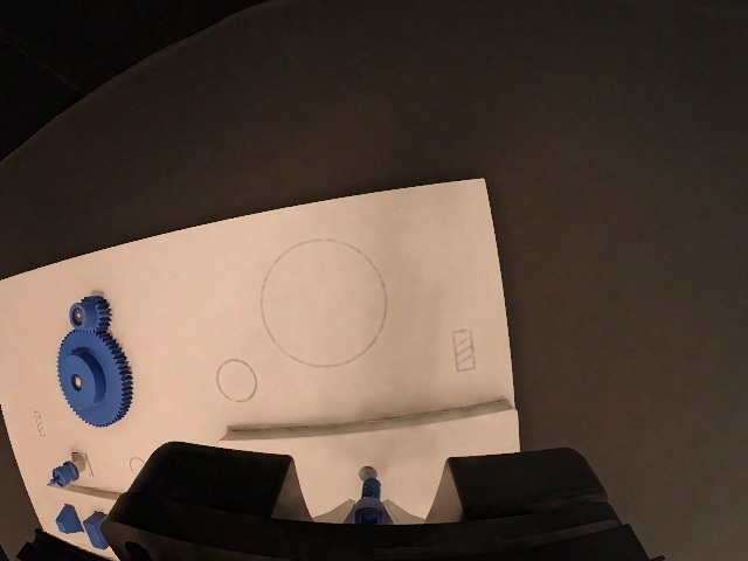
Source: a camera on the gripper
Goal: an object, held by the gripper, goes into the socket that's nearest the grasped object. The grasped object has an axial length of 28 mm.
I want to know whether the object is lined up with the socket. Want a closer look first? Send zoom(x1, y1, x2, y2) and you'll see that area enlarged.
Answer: zoom(330, 420, 450, 540)
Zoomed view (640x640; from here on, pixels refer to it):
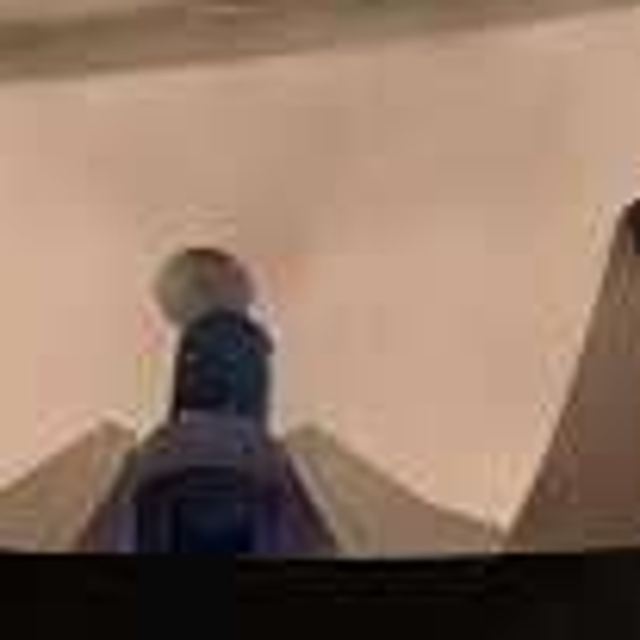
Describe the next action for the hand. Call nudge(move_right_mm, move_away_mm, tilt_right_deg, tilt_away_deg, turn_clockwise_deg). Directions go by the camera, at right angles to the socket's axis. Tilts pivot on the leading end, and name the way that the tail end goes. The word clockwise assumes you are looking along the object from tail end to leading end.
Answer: nudge(-2.7, -0.5, 0, -1, 0)
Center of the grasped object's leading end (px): [225, 346]
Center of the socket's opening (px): [202, 291]
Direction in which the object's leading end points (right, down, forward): [0.05, -0.02, 1.00]
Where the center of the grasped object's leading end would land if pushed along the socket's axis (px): [230, 300]
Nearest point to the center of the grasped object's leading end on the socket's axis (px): [195, 337]
